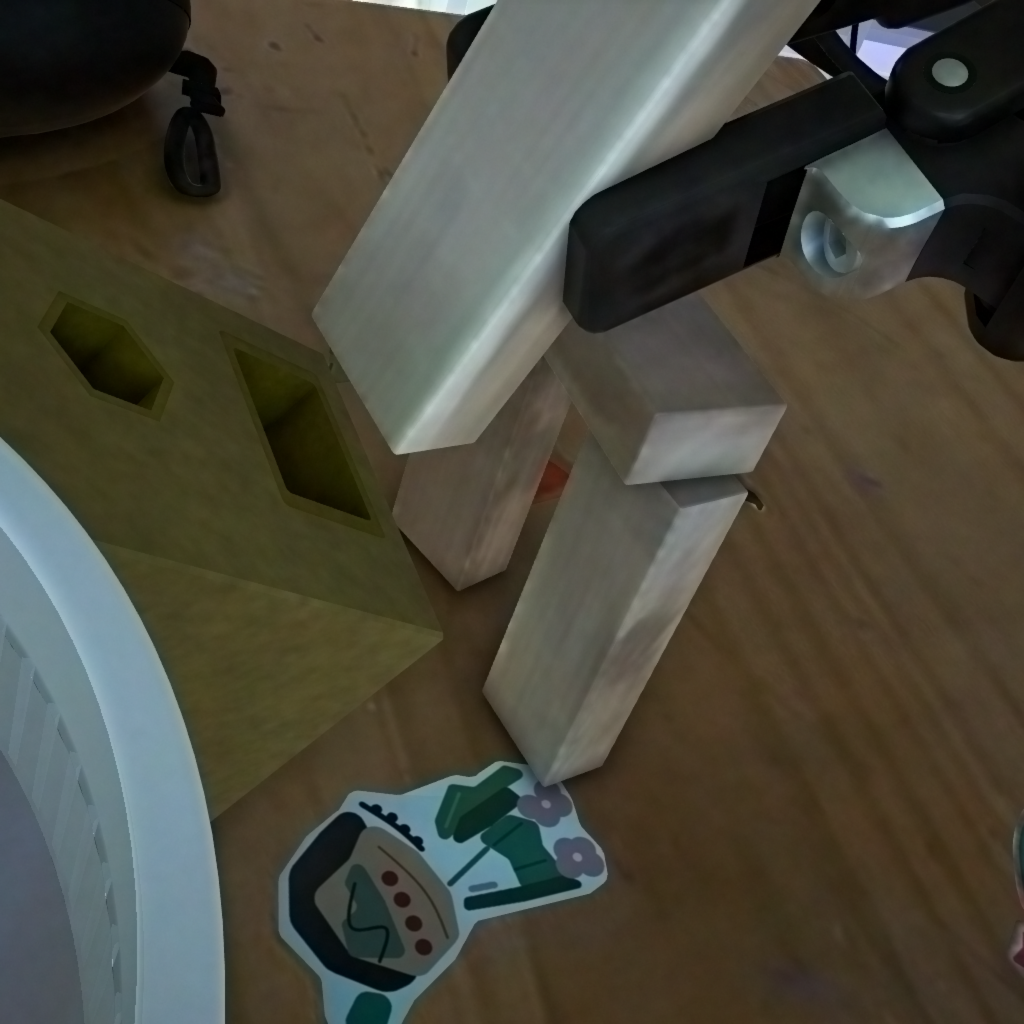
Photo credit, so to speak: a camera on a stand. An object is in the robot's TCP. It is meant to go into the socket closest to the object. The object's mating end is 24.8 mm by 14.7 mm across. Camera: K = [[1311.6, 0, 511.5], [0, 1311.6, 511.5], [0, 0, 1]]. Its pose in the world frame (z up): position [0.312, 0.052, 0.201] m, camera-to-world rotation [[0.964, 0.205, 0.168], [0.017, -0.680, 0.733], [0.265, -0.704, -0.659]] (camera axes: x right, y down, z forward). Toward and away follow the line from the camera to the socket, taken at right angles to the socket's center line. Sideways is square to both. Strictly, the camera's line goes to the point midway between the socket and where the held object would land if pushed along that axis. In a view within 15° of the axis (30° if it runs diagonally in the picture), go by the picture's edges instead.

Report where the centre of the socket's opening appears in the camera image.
(302, 433)
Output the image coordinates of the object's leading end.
(392, 380)
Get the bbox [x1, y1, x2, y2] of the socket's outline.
[231, 346, 372, 521]
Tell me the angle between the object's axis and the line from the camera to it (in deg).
51°
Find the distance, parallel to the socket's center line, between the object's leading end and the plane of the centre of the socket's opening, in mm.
16.1 mm
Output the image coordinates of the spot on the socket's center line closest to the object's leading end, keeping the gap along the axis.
(380, 362)
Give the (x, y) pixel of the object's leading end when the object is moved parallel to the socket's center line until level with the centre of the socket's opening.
(312, 451)
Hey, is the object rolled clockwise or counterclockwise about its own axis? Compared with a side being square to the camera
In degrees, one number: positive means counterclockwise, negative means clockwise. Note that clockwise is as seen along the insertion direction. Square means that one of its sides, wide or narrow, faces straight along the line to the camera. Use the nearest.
-36
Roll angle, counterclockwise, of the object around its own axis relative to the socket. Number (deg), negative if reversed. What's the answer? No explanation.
12
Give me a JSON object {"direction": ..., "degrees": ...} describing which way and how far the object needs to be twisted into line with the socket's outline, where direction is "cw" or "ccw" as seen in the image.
{"direction": "cw", "degrees": 12}
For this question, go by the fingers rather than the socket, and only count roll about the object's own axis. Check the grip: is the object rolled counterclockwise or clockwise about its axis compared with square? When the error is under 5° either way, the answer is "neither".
neither
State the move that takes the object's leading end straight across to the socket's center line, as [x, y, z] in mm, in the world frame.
[-2.0, 2.2, 0.8]
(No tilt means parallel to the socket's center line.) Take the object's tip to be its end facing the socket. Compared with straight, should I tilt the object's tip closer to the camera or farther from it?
Closer to the camera.
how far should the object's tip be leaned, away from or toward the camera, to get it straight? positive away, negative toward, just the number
-18°
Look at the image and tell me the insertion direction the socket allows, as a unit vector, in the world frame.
[-0.52, -0.15, -0.84]
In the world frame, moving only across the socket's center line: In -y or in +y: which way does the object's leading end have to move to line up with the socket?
+y
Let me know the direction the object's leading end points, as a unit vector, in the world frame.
[-0.25, 0.07, -0.96]
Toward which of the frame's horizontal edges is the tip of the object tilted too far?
Toward the bottom edge
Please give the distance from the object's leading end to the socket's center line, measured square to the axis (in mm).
3.1 mm
